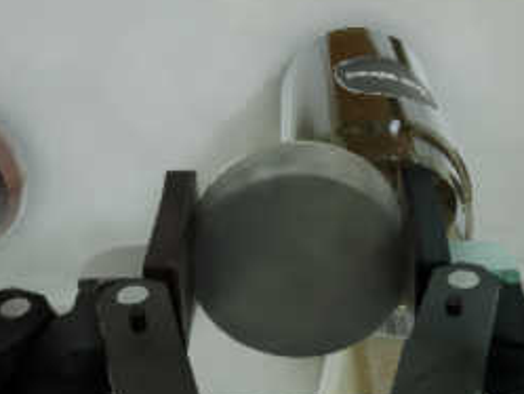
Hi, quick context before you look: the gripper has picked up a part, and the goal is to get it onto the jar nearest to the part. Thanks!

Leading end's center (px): [299, 235]
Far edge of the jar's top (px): [391, 309]
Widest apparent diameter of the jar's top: 182 px
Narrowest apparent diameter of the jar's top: 157 px
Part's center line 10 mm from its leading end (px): [299, 261]
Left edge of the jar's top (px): [292, 244]
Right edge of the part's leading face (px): [405, 223]
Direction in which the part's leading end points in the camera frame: [-0.01, -0.45, 0.89]
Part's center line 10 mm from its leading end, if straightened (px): [300, 259]
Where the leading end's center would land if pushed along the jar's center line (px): [299, 230]

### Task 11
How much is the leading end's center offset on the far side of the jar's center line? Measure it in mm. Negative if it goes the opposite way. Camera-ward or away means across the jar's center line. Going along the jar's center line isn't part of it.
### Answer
-3

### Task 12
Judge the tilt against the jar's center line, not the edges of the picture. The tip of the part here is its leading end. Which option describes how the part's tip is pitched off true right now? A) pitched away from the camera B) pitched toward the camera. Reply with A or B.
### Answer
B

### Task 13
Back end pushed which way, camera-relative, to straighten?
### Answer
Toward the camera.

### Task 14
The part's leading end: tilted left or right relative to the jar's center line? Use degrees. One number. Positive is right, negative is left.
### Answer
2
